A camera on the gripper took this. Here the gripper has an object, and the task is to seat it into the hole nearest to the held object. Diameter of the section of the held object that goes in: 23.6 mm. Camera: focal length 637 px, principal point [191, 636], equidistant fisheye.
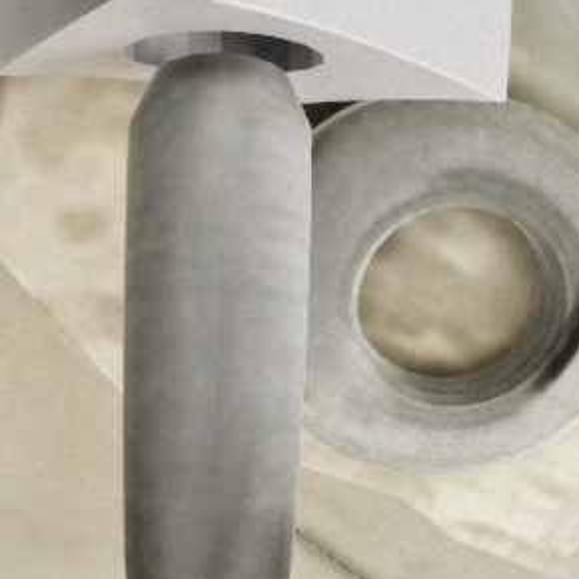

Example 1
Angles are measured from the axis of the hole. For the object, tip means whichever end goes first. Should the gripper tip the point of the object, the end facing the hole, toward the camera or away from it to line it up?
Toward the camera
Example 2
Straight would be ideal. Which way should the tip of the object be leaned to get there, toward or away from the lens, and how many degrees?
Toward the lens, 14.2°
